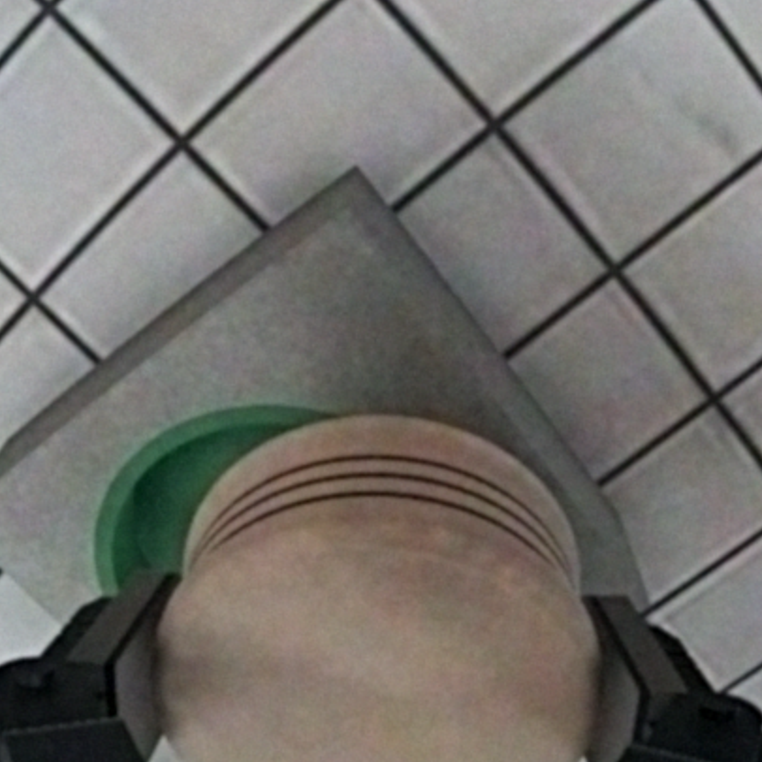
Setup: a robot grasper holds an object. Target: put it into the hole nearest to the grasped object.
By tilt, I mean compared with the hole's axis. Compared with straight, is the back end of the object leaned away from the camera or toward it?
Away from the camera
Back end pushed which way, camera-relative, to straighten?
Toward the camera.
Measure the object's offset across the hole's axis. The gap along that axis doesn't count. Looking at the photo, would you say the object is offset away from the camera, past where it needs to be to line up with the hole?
No
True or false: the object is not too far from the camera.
True
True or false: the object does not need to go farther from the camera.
False
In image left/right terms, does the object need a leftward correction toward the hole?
Yes
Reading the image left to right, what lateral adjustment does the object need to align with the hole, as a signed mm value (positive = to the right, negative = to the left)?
-18 mm
